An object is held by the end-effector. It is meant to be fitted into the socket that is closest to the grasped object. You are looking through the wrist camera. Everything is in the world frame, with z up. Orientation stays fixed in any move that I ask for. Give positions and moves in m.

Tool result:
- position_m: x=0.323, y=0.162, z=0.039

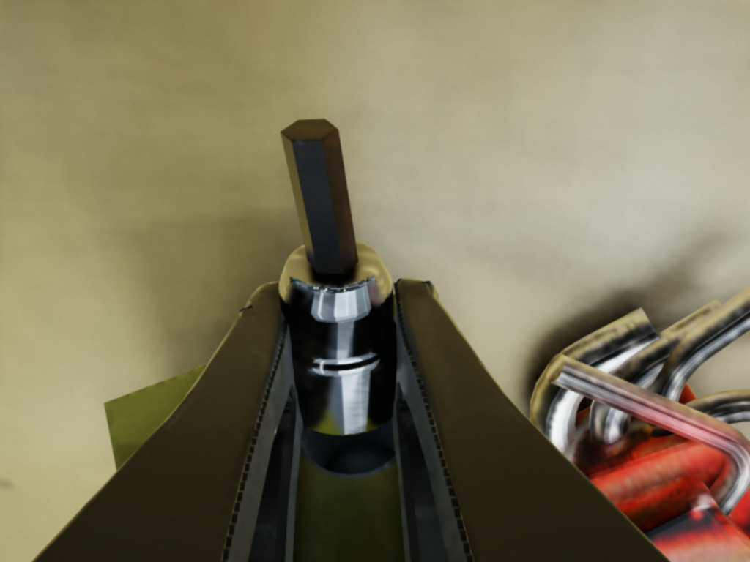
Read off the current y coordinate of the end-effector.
0.162 m
